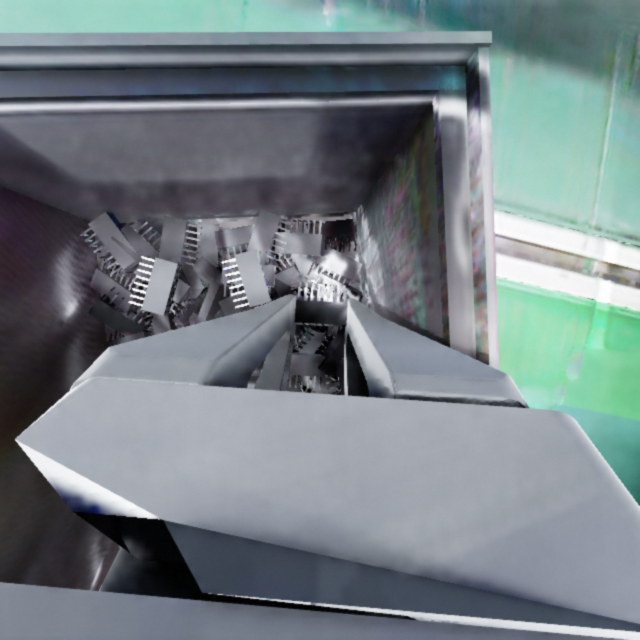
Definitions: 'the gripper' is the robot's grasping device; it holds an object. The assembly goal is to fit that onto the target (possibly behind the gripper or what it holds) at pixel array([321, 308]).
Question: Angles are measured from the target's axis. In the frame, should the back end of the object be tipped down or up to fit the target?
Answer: down
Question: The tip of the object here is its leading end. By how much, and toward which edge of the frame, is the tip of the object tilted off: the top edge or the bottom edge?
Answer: 13° toward the bottom edge
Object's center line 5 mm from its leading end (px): (320, 305)
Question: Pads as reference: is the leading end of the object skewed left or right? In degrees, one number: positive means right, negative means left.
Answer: 8
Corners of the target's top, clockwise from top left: (295, 295), (347, 299), (345, 320), (294, 317)
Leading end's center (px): (322, 307)
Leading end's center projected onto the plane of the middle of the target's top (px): (321, 307)
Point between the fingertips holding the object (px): (321, 311)
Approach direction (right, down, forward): [-0.08, -0.06, 1.00]
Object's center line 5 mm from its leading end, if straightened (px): (323, 308)
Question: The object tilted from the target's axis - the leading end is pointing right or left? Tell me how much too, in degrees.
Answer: Right, 13°
